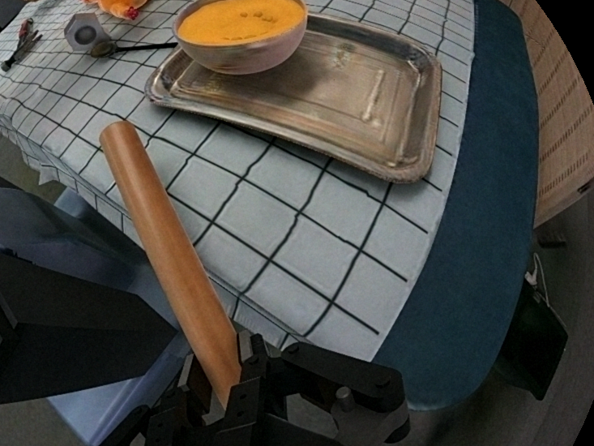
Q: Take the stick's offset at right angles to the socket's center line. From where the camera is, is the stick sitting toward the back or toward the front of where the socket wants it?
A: front
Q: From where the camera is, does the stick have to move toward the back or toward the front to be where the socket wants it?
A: back
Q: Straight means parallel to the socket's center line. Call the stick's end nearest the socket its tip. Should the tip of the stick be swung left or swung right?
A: It should be swung right.
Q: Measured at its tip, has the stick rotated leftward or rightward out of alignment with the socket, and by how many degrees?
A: Leftward, 4°
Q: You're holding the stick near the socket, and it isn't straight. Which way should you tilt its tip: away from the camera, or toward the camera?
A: away
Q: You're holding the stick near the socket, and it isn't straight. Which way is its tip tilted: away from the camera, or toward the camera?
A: toward
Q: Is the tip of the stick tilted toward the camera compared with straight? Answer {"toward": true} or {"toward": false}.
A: {"toward": true}
